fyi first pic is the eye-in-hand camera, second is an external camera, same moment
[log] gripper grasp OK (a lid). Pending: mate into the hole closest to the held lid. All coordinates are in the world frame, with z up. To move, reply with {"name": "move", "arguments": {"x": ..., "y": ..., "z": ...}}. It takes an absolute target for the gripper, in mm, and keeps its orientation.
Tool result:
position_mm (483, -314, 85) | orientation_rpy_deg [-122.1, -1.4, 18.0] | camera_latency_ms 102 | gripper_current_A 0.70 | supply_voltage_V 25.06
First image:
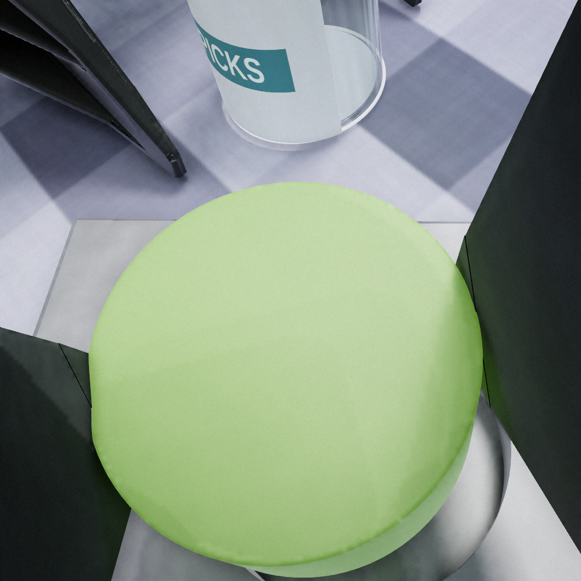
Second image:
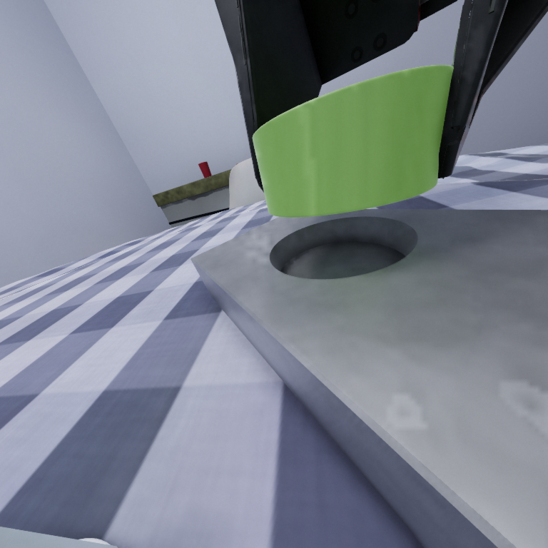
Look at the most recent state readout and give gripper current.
0.70 A
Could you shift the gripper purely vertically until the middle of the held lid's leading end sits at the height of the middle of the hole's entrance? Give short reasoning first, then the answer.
Now at (483, -314, 85)
Move by (0, 0, -17)
x: 483 + 0 = 483
y: -314 + 0 = -314
z: 85 - 17 = 68
Answer: {"name": "move", "arguments": {"x": 483, "y": -314, "z": 68}}
